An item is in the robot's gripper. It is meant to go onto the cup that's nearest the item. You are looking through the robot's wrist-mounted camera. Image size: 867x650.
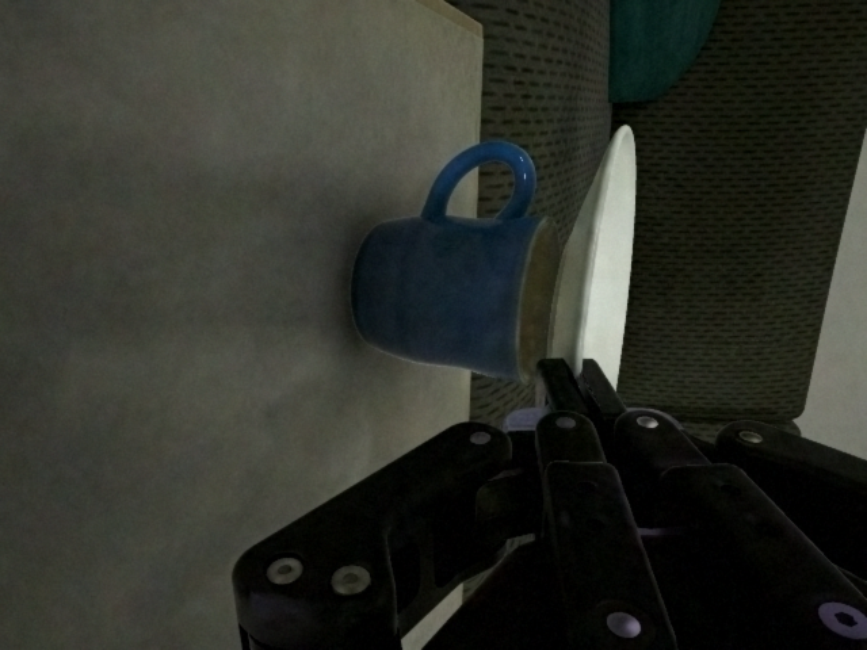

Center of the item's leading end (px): (566, 323)
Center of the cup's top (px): (541, 301)
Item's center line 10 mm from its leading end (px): (593, 326)
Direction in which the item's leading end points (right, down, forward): [-0.92, -0.11, 0.37]
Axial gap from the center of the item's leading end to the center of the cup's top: 9 mm
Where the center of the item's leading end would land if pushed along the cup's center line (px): (542, 320)
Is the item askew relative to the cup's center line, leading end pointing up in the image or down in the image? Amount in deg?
0.4 deg down
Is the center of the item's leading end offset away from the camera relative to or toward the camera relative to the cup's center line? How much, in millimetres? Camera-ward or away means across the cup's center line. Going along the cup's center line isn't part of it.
Unclear from this view: somewhere between 2 mm away and 13 mm away. I'd look again from closer, or from another side.
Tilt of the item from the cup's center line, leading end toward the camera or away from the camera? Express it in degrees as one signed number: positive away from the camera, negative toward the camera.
-0.1
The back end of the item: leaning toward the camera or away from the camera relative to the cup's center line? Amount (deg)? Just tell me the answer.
0.1 deg away
